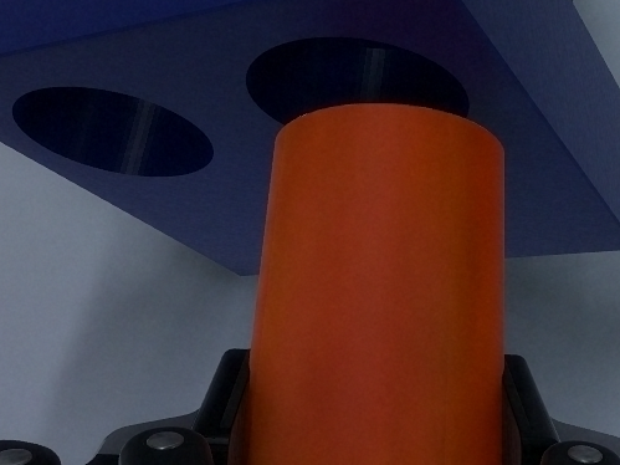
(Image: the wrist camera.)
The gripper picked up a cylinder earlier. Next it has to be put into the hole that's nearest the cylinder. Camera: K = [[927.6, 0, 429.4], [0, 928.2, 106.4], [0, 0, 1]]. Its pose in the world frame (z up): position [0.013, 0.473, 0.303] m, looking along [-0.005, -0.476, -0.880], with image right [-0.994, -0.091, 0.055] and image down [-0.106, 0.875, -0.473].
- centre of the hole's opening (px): [357, 98]
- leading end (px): [390, 151]
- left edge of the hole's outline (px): [245, 83]
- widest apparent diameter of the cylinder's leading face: 228 px
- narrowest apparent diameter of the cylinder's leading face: 89 px
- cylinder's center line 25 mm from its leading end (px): [382, 275]
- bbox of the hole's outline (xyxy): [246, 37, 468, 148]
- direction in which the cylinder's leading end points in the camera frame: [0.04, -0.90, 0.43]
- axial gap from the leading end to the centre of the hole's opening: 12.7 mm
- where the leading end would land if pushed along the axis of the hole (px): [397, 96]
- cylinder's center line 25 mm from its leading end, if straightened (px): [375, 272]

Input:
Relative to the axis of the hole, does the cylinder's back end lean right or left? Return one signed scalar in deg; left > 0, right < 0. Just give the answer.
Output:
-3

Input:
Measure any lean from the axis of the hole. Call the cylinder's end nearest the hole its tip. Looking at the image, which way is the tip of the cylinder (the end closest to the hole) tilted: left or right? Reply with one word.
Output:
left

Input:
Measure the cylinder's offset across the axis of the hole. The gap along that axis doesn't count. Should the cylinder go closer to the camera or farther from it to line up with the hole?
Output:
Farther

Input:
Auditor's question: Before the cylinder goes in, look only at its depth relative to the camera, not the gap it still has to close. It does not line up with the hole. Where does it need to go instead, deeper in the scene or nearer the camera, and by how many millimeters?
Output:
Deeper in the scene, 3.1 mm

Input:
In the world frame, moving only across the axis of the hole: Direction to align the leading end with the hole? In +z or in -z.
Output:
-z

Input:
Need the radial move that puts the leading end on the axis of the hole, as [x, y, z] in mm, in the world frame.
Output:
[8.2, 0.0, -2.6]

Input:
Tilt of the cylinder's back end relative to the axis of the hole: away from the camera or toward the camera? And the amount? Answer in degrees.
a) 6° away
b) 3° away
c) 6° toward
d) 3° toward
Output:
b

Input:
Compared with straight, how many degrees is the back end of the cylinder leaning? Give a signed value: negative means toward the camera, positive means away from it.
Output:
+3°

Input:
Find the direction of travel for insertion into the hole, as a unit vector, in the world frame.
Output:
[0.00, -1.00, 0.00]

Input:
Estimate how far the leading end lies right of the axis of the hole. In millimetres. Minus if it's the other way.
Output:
8.0

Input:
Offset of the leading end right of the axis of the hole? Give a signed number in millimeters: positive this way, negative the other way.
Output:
8.0

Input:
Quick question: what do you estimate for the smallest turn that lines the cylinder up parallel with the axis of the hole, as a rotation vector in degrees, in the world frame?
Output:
[3, 0, -3]

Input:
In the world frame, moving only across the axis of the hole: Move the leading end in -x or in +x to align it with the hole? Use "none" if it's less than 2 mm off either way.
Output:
+x
